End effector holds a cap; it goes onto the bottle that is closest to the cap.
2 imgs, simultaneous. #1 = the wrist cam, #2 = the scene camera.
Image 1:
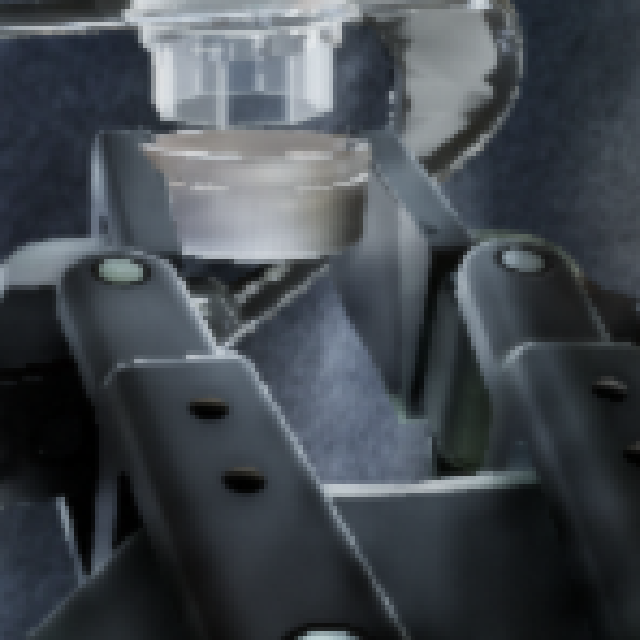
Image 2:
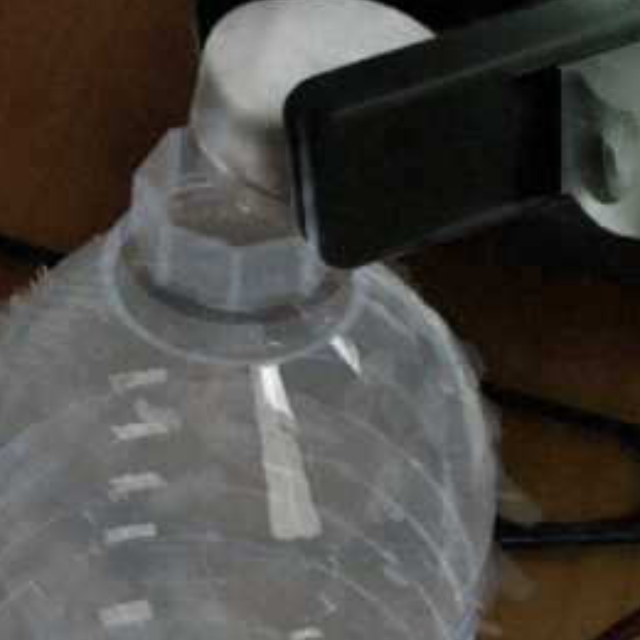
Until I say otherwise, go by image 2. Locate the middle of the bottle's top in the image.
(241,184)

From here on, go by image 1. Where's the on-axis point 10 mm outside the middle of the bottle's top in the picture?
(242,183)

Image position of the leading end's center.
(254,143)

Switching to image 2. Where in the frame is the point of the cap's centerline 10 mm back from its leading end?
(333,75)

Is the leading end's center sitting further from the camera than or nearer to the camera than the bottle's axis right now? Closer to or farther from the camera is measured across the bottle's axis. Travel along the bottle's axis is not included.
Further

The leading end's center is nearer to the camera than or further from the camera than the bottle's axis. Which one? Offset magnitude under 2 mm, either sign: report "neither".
Further

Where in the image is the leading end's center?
(318,151)

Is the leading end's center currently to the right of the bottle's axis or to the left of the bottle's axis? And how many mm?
8 mm right

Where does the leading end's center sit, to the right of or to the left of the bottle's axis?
Right

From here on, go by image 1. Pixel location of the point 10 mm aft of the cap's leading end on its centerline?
(252,223)

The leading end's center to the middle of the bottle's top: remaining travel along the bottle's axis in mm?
3 mm

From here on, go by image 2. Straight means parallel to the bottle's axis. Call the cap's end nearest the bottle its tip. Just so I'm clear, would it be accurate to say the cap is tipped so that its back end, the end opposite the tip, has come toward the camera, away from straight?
No

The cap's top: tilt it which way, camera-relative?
Toward the camera.

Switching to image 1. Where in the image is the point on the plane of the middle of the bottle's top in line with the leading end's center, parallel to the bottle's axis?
(254,122)

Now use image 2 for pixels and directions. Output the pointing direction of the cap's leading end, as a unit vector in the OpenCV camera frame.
[-0.12, 0.78, 0.61]

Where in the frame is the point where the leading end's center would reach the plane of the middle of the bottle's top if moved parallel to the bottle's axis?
(316,169)

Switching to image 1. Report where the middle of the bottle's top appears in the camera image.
(242,107)

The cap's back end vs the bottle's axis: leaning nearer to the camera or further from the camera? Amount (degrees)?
6° nearer

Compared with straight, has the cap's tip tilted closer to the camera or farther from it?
Farther from the camera.
